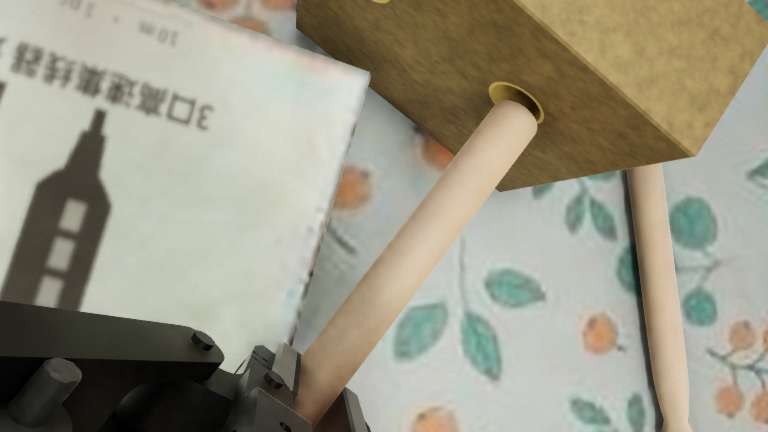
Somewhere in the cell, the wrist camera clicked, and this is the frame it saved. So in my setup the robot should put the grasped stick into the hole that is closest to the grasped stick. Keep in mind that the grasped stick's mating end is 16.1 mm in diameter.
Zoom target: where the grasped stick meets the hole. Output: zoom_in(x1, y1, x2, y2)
zoom_in(390, 90, 600, 300)
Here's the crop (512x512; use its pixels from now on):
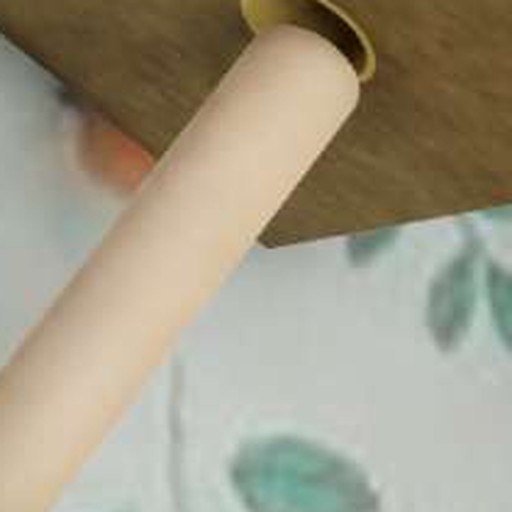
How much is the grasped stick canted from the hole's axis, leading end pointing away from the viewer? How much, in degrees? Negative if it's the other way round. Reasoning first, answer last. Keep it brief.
Leading end at [321, 49]
50 mm back along its center line: [96, 345]
If it were straight, that would be at [107, 350]
The difference has a component of 2.8 px away from the viewer
At about 1.31 px/mm, that's 2.8 / 1.31 = 2.1 mm
Its back end leans asin(2.1 / 50) = 2° that way, so its leading end points toward the viewer
=> -2
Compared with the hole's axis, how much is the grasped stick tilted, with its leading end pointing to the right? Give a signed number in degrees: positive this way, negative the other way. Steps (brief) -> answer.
Leading end at [321, 49]
50 mm back along its center line: [96, 345]
If it were straight, that would be at [107, 350]
The difference has a component of 12.2 px to the left
At about 7.81 px/mm, that's 12.2 / 7.81 = 1.6 mm
Its back end leans asin(1.6 / 50) = 2° that way, so its leading end points to the right
=> 2
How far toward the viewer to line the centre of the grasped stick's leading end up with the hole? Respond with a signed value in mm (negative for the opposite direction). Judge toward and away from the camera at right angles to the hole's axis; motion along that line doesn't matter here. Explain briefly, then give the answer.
Leading end at [321, 49], hole at [306, 33]
Gap along the axis ≈ 1.8 mm
Pushed straight in, it lands at [329, 39]
Its miss has a component of 8.2 px toward the viewer
Scale that way ≈ 3.59 px/mm
Offset = 8.2 / 3.59 = 2.3 mm
=> -2.3
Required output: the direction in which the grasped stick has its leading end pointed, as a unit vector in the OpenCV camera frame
[0.61, -0.79, 0.09]
